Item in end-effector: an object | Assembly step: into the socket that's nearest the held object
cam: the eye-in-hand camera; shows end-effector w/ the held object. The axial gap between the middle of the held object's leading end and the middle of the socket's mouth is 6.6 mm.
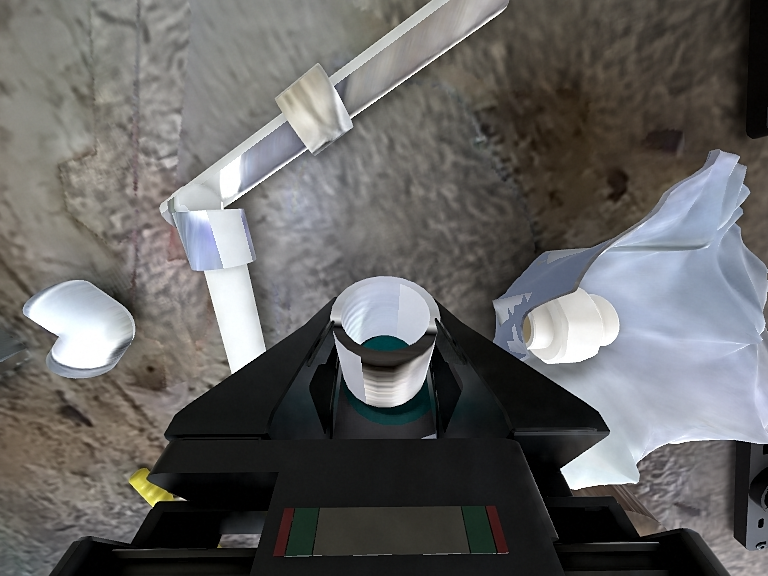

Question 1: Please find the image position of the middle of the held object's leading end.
(384, 363)
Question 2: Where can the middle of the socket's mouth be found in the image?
(391, 369)
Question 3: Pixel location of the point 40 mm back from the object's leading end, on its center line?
(385, 314)
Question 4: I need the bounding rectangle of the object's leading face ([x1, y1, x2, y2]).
[342, 329, 426, 407]
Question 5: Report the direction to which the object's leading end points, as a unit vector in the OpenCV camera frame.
[-0.01, 0.72, 0.69]
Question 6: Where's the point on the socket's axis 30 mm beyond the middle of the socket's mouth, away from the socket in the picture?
(390, 338)
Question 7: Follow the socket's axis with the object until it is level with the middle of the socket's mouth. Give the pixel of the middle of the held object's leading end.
(385, 369)
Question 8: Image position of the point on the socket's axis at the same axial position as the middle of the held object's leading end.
(391, 363)
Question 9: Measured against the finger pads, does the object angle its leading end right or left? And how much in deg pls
0°
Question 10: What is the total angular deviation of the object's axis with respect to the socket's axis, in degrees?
3°
